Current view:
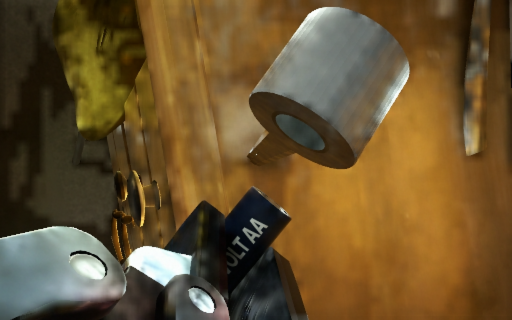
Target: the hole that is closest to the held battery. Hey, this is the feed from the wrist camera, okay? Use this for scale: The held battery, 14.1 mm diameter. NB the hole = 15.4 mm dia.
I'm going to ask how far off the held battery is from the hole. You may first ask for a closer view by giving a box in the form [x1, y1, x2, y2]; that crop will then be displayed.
[180, 70, 390, 280]
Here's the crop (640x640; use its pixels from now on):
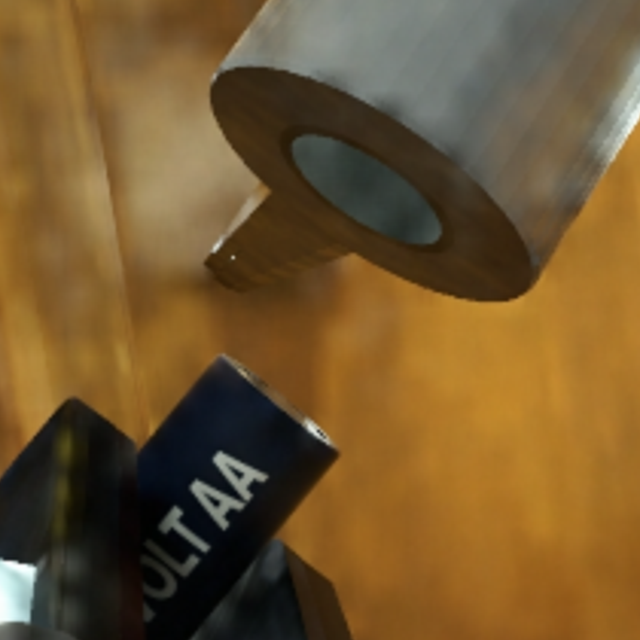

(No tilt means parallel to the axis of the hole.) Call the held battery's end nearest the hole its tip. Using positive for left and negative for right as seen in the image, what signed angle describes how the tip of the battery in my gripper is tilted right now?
-6°

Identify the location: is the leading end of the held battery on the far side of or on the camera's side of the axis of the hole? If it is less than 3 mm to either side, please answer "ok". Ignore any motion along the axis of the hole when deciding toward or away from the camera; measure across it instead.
far side

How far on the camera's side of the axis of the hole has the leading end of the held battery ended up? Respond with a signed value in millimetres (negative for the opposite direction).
-5

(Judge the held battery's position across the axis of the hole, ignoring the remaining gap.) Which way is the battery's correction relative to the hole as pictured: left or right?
Left

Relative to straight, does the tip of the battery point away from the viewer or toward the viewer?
toward

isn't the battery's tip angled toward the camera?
yes

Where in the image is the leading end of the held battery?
[282, 399]

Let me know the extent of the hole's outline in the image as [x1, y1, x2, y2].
[292, 135, 440, 244]

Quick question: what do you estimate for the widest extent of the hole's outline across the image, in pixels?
174

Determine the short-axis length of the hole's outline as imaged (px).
62

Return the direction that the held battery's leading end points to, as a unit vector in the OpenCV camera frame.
[0.63, -0.77, -0.02]

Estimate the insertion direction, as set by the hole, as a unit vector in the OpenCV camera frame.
[0.55, -0.80, 0.25]

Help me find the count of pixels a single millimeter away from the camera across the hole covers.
4.0

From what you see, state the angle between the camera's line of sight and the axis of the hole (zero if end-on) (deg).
69

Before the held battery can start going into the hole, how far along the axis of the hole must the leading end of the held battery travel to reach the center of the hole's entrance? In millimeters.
19 mm

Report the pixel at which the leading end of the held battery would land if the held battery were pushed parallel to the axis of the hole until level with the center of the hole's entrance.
[392, 234]
